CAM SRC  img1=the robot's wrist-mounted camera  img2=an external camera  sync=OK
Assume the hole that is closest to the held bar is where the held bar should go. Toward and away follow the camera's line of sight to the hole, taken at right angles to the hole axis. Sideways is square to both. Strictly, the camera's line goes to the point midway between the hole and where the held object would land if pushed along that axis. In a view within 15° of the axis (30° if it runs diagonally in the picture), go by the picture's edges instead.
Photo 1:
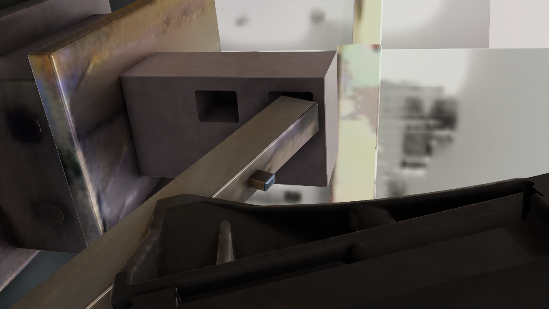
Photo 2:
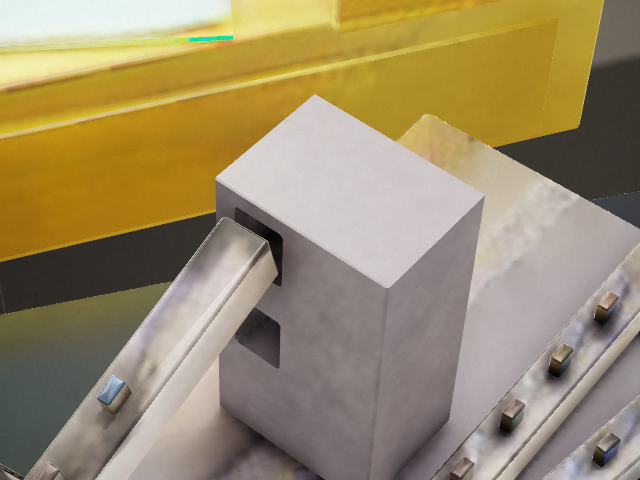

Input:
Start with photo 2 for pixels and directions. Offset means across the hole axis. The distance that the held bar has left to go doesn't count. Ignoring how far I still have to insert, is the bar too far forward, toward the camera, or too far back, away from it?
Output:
It's too far forward.
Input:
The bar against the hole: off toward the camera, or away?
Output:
toward the camera
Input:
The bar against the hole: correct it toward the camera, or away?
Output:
away
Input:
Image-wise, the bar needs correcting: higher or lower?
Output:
Lower
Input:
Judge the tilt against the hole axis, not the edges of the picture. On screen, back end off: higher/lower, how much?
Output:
Lower, 11°
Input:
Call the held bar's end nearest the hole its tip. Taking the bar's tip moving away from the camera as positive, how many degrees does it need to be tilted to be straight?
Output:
14°
